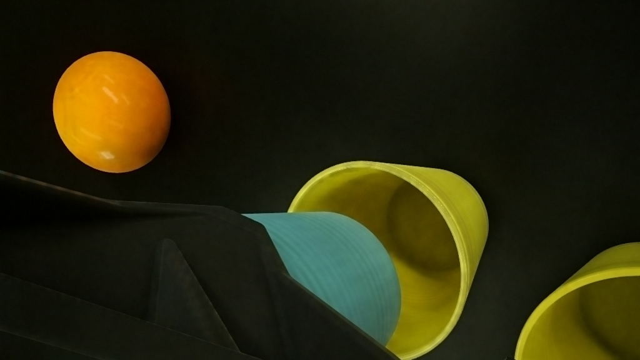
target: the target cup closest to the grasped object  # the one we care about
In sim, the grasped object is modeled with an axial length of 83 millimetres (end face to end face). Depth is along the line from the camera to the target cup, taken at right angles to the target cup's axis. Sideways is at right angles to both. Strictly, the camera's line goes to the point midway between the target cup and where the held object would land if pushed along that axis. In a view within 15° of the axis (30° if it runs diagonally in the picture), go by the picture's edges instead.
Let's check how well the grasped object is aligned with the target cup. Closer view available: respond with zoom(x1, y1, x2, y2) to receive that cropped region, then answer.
zoom(220, 20, 560, 360)
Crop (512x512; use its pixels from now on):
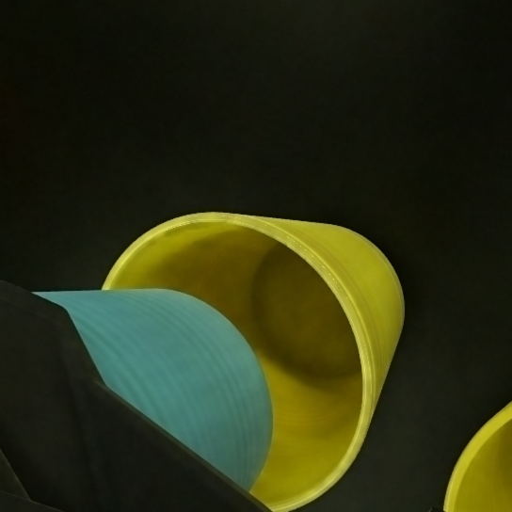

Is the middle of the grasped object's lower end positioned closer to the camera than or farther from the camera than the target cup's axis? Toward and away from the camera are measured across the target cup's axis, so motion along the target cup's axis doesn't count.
farther

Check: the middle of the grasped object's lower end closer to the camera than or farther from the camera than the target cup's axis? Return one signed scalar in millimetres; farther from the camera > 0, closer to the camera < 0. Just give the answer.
+8
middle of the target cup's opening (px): (217, 366)
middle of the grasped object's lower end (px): (168, 400)
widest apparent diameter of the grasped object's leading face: 232 px
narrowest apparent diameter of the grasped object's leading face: 187 px
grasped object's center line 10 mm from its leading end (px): (147, 413)
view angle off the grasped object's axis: 35 deg
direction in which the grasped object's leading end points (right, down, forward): [0.52, -0.11, 0.85]
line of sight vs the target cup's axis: 31 deg
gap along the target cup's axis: 15 mm
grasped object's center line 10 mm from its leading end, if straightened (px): (147, 413)
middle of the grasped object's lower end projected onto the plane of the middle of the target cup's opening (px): (197, 382)
